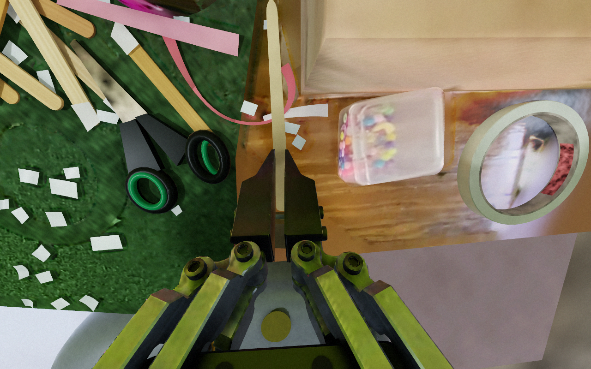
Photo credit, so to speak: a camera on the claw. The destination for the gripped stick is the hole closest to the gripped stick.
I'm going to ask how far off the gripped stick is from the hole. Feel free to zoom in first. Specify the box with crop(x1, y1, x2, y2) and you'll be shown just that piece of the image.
crop(220, 160, 320, 260)
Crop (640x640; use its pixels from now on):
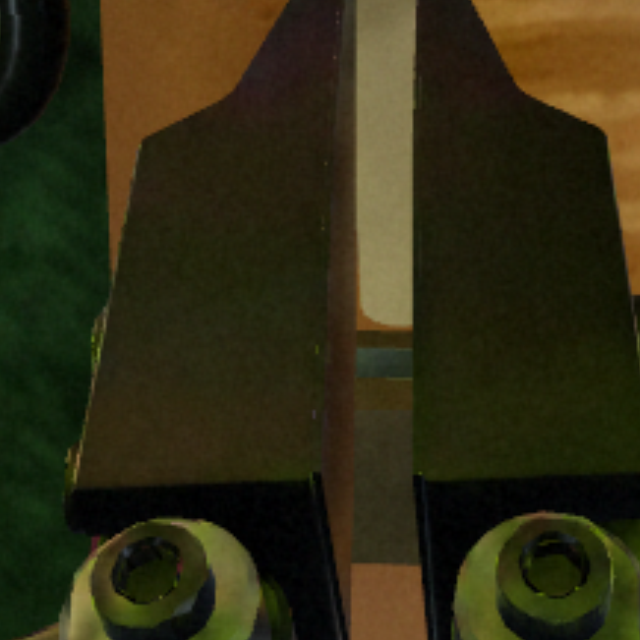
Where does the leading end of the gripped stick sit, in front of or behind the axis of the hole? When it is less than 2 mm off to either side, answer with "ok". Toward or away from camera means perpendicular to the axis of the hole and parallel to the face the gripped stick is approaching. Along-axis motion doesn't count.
behind
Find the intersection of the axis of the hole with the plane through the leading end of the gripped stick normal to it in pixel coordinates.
x=365, y=344
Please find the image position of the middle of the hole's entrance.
x=367, y=362
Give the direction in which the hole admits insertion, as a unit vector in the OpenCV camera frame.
[-0.01, 0.72, 0.70]
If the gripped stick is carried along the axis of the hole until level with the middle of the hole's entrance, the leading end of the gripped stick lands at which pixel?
x=406, y=339
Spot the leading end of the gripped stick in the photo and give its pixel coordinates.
x=405, y=321
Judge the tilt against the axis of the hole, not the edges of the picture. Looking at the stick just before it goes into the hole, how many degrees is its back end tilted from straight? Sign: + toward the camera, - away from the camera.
-5°
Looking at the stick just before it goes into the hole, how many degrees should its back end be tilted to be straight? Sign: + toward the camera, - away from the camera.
+5°
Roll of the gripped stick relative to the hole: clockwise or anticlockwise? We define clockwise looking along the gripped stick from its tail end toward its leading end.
anticlockwise
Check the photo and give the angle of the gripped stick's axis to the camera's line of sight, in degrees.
44°
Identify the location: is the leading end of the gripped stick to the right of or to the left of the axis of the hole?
right
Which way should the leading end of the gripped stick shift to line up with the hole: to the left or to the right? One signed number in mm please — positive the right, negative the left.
-4.5
